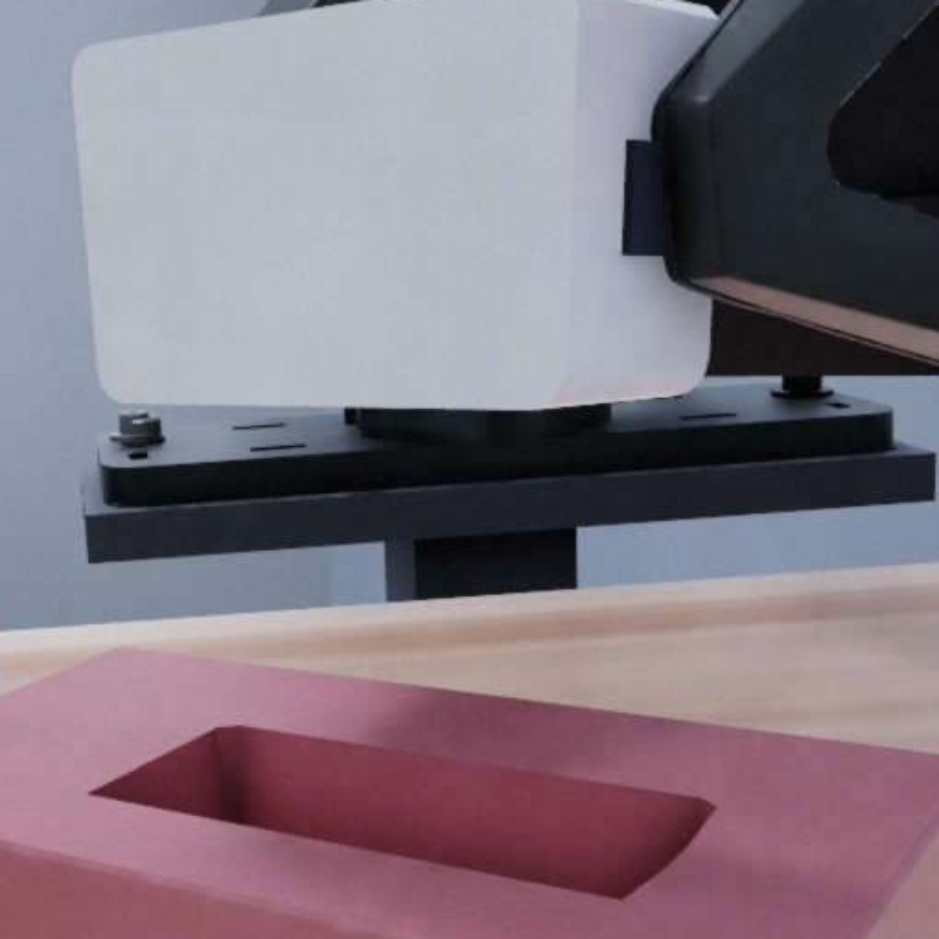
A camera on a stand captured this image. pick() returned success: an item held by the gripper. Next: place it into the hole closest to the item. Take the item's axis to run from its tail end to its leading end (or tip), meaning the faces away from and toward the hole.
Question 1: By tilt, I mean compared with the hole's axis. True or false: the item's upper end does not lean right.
false
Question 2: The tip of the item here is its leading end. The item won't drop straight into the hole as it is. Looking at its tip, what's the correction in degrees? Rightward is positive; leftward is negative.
+3°
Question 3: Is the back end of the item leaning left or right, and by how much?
Right, 3°
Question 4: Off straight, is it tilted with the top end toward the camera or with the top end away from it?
Top away
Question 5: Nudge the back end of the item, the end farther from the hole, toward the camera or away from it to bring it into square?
Toward the camera
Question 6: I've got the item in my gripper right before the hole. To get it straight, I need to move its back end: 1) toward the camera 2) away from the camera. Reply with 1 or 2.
1
